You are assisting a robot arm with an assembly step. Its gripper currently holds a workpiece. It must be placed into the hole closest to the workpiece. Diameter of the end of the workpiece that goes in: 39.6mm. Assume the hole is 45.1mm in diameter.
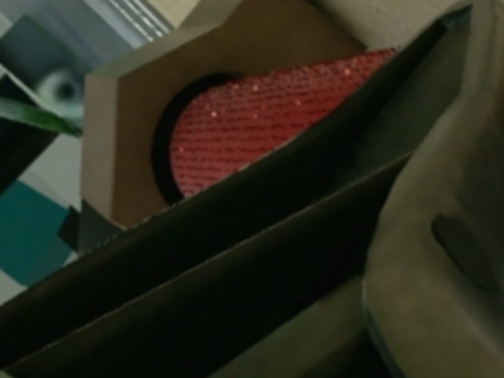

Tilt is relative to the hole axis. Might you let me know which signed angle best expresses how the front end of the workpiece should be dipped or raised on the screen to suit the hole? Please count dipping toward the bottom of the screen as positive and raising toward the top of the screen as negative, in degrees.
-5°

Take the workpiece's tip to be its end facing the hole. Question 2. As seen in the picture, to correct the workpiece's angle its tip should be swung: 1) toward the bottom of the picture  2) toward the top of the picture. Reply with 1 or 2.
2

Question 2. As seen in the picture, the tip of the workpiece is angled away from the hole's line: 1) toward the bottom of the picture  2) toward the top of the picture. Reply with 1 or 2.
1
